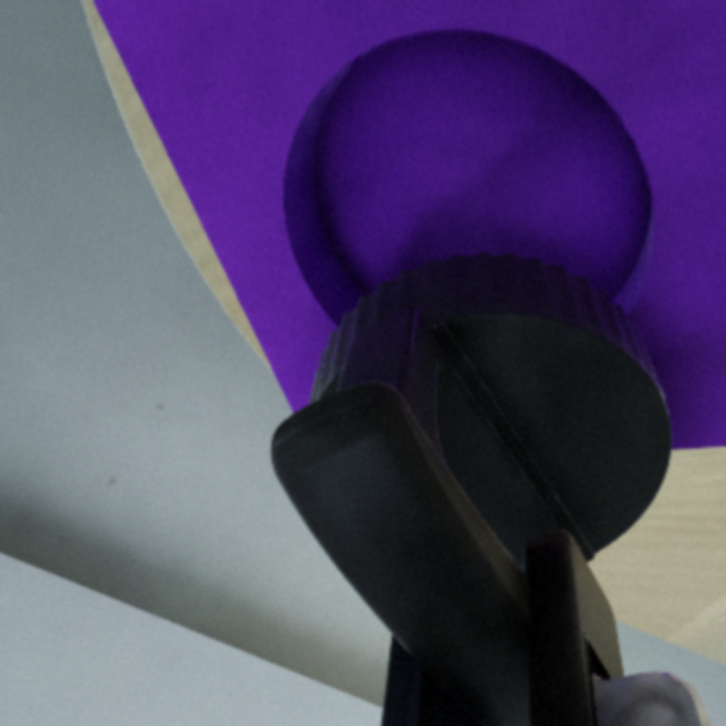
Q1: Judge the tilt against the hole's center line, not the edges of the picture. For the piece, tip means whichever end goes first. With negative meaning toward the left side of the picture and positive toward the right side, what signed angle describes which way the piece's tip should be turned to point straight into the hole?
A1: +12°
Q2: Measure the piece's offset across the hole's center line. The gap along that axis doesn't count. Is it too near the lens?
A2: No
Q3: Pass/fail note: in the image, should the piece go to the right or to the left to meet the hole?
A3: To the left
